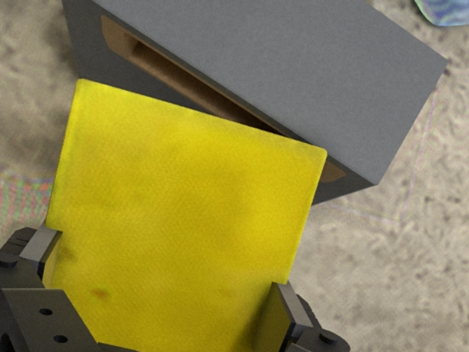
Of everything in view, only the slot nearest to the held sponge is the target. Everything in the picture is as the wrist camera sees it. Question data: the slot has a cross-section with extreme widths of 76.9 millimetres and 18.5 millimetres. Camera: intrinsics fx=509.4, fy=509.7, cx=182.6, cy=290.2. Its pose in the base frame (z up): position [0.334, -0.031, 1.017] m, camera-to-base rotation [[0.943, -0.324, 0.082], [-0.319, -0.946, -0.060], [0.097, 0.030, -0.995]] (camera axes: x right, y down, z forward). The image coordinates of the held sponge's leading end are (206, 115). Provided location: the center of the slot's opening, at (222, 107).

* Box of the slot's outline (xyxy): [123, 33, 322, 170]
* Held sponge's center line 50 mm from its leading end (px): (163, 275)
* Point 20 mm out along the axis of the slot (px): (193, 158)
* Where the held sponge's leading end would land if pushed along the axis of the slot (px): (227, 79)
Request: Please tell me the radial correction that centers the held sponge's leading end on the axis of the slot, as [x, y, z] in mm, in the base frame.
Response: [1.8, -2.0, -20.9]
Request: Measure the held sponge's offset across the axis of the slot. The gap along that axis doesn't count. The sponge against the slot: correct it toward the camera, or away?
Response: away
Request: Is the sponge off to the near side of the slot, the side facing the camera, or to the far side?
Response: near
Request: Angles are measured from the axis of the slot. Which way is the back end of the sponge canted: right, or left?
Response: It's canted right.
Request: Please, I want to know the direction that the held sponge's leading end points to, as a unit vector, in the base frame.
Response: [0.53, 0.81, 0.24]
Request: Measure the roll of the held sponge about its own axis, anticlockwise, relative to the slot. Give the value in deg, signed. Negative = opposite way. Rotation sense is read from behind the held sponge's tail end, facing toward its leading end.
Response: -4.2
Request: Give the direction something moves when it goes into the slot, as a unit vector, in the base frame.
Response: [0.76, 0.66, 0.00]
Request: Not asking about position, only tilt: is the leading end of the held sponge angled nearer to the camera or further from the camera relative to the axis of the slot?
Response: Nearer
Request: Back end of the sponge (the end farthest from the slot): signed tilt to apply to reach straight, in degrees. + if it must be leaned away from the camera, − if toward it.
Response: -14.1°
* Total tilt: 21.1°
